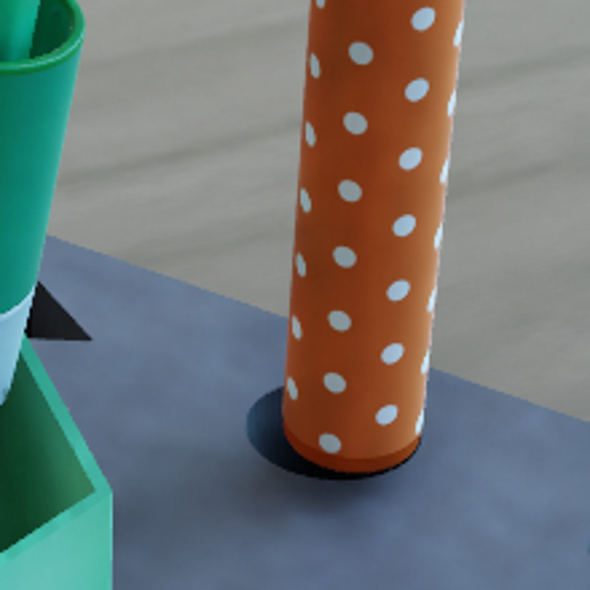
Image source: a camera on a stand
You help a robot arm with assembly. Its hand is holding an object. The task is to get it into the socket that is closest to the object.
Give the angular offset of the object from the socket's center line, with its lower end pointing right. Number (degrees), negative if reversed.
-1
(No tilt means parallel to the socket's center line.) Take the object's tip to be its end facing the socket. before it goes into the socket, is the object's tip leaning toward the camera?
no
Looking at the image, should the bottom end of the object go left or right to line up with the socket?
Left
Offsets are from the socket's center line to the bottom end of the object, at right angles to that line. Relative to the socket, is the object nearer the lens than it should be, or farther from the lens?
Nearer
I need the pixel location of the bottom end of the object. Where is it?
(351, 432)
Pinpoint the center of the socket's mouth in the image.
(333, 428)
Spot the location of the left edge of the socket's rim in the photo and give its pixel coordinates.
(245, 422)
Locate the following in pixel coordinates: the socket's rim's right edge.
(421, 434)
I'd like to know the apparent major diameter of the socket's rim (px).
177
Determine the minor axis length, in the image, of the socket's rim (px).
100
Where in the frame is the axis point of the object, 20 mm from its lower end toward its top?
(364, 273)
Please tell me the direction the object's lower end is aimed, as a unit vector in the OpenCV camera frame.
[0.01, 0.84, 0.54]
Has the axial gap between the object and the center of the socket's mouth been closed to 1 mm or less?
No
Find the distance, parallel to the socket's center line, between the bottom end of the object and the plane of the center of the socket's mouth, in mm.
3.2 mm
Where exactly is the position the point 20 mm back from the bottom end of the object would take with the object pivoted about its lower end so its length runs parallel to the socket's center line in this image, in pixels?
(360, 266)
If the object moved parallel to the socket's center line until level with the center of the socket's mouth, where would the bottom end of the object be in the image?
(349, 458)
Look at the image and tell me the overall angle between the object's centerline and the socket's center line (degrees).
4
